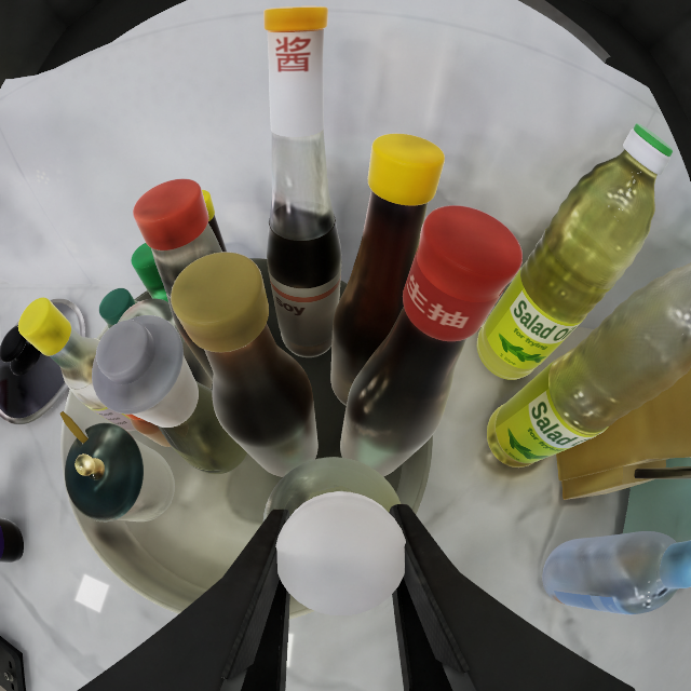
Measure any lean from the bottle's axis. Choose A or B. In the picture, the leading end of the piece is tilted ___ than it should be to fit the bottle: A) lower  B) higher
B

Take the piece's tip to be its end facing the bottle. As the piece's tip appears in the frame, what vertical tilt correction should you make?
Tip tilted down

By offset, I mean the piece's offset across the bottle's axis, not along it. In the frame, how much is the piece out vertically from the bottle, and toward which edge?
6.1 mm, toward the bottom edge

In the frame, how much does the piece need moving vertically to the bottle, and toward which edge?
6.1 mm, toward the top edge

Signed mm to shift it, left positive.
0.7 mm

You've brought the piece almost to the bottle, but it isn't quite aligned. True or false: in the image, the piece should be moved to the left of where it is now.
True
